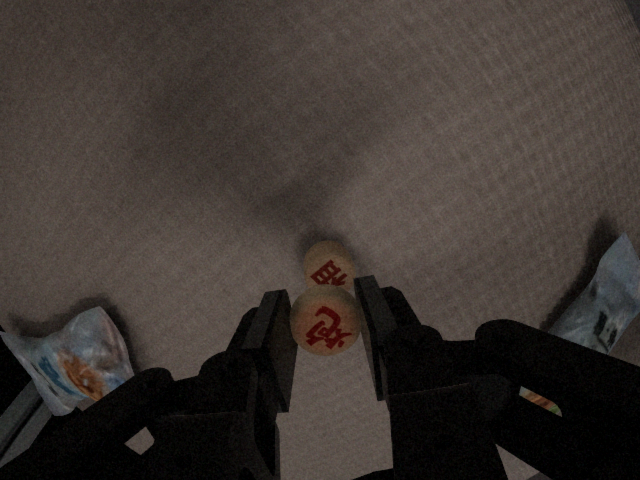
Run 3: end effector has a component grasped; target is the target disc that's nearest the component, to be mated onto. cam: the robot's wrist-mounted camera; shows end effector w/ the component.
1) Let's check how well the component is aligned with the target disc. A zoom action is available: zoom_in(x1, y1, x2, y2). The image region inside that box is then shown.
zoom_in(260, 200, 430, 370)
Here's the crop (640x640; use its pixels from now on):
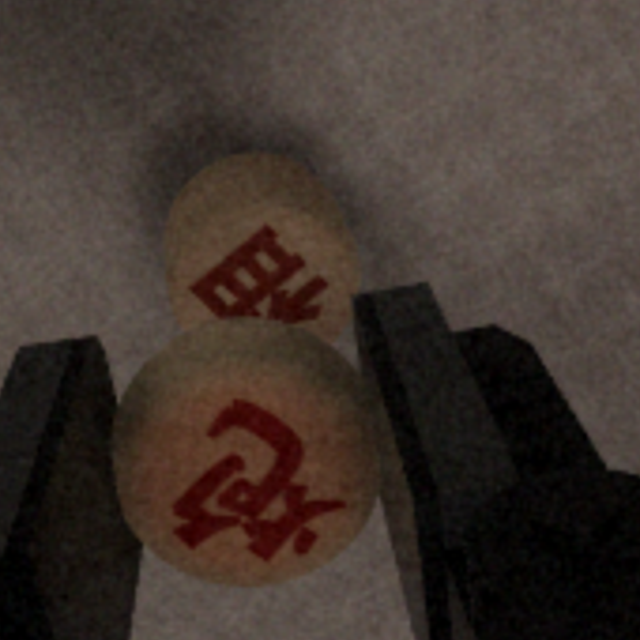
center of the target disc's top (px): (263, 295)
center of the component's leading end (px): (246, 427)
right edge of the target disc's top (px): (358, 292)
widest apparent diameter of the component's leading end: 249 px
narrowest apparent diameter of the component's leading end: 220 px
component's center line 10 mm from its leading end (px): (247, 478)
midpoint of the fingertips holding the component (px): (243, 445)
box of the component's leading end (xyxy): [122, 311, 371, 532]
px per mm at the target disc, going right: 8.2
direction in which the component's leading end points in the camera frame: [0.01, -0.23, 0.97]
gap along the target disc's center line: 35.6 mm
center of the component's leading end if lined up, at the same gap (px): (270, 467)
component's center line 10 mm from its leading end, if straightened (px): (247, 491)
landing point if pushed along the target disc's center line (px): (245, 261)

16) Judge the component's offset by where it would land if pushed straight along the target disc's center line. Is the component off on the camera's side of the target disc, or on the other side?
the camera's side

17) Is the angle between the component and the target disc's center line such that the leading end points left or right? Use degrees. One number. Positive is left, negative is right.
0.4

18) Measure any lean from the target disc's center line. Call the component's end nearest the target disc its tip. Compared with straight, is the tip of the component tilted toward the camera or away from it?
The tip is tilted 7.5° away from the camera.
